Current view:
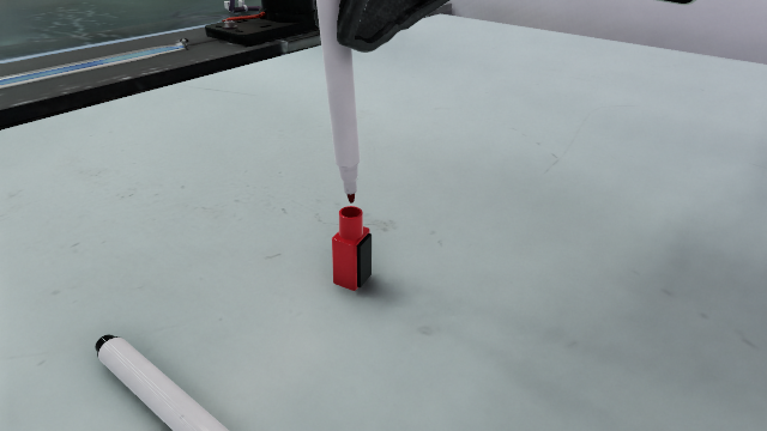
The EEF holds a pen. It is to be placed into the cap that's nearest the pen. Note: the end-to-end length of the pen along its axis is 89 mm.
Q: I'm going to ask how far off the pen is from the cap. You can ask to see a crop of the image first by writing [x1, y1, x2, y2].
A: [280, 120, 400, 240]
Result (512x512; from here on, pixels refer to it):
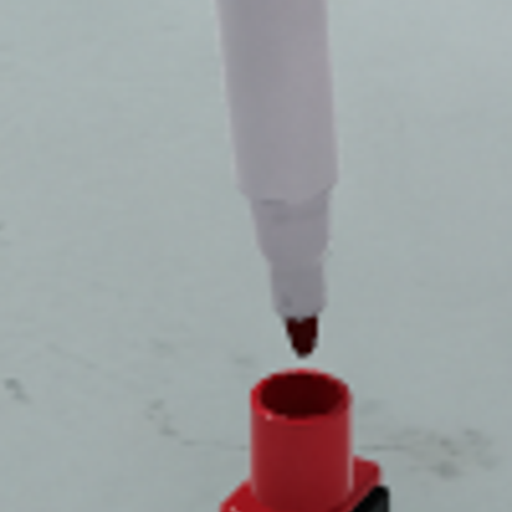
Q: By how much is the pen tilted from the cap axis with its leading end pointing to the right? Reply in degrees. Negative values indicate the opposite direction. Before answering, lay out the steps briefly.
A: Leading end at (304, 353)
30 mm back along its center line: (275, 50)
If it were straight, that would be at (300, 41)
The difference has a component of 25.0 px to the left
At about 12.28 px/mm, that's 25.0 / 12.28 = 2.0 mm
Its rear end leans asin(2.0 / 30) = 4° that way, so its leading end points to the right
Answer: 4
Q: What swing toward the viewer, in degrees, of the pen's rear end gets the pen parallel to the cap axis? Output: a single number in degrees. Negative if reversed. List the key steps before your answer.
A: If it were straight, the pen would be seen about 58° from end-on
It's seen about 55° from end-on
Its rear end leans 58 - 55 = 3° toward the viewer, so its leading end points away from the viewer
Answer: -3
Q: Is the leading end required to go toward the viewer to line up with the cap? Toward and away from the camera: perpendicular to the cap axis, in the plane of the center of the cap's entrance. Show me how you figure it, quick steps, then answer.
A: Leading end at (304, 353), cap at (300, 395)
Gap along the axis ≈ 2.7 mm
Pushed straight in, it lands at (304, 378)
Its miss has a component of 17.3 px away from the viewer
Scale that way ≈ 5.96 px/mm
Offset = 17.3 / 5.96 = 2.9 mm
Answer: Yes
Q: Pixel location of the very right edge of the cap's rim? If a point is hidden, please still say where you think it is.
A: (342, 394)
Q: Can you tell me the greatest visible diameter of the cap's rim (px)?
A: 82 px
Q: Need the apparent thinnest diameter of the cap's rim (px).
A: 44 px
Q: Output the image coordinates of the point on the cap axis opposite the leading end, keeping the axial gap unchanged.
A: (300, 370)
